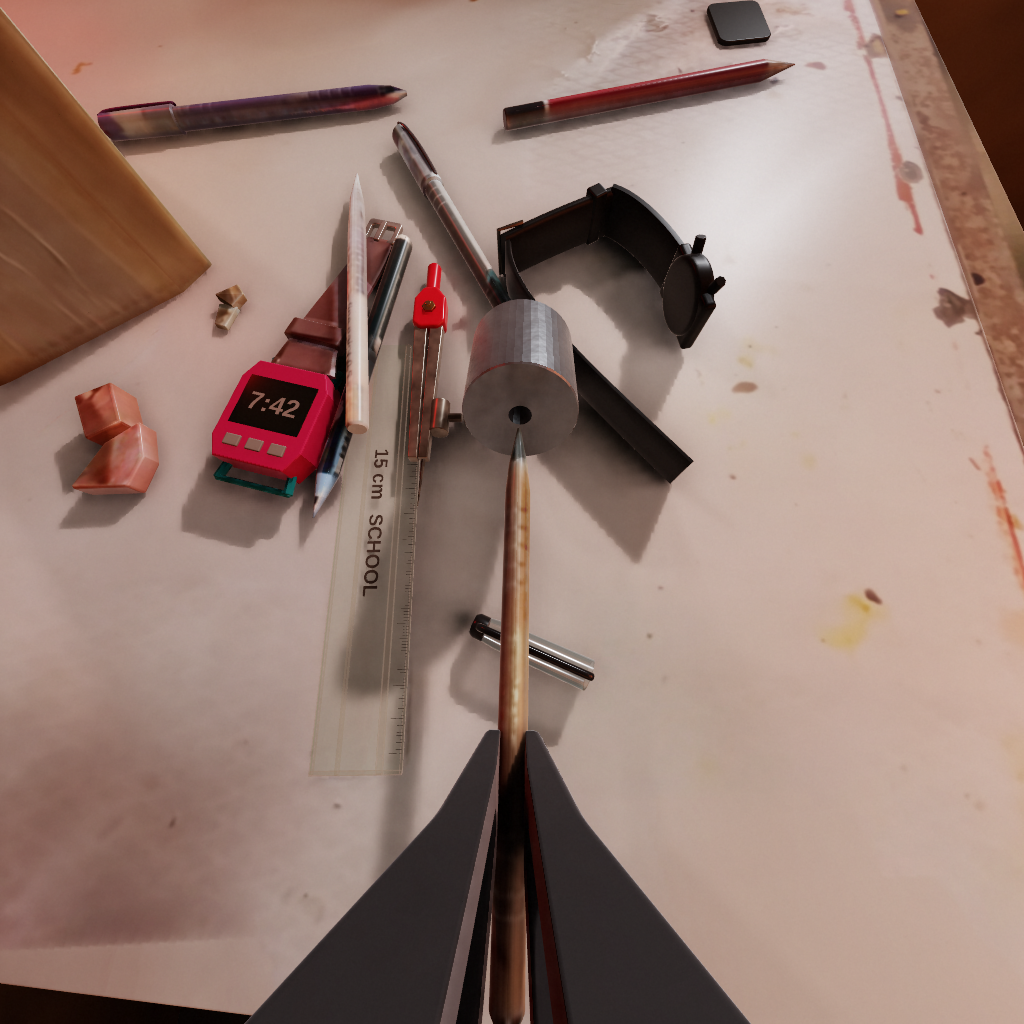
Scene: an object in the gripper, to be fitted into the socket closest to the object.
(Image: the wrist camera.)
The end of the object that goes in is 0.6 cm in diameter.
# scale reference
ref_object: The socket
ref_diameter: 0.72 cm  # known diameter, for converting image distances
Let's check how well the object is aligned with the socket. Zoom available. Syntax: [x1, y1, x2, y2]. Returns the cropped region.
[440, 370, 570, 500]
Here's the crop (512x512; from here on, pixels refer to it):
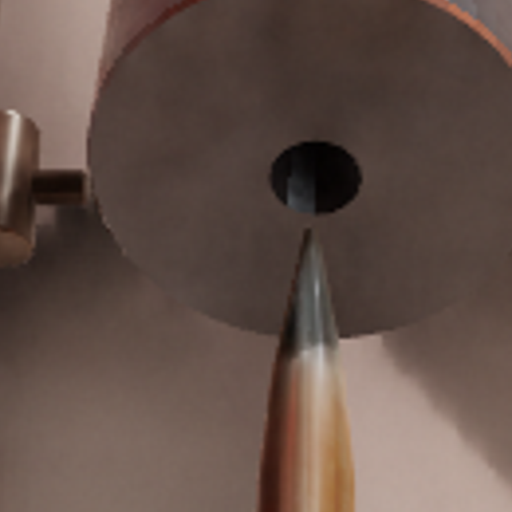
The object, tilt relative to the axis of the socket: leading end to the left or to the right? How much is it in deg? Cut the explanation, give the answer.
0.5° left
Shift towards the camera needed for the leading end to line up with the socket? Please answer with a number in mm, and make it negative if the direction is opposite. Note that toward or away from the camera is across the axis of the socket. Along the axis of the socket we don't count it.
2.9
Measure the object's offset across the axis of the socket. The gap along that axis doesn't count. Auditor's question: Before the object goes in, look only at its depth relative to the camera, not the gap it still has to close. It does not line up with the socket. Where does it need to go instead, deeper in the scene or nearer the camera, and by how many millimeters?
Nearer the camera, 2.9 mm
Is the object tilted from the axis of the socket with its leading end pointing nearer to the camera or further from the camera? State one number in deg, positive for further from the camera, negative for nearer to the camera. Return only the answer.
-18.6
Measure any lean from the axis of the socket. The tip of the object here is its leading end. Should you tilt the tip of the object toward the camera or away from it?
away
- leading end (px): (311, 231)
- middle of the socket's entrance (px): (315, 178)
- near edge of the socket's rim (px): (316, 140)
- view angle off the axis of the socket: 39.1°
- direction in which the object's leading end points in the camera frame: [0.03, -0.95, 0.32]
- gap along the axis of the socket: 2.8 mm
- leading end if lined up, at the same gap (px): (314, 202)
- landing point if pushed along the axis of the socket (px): (312, 207)
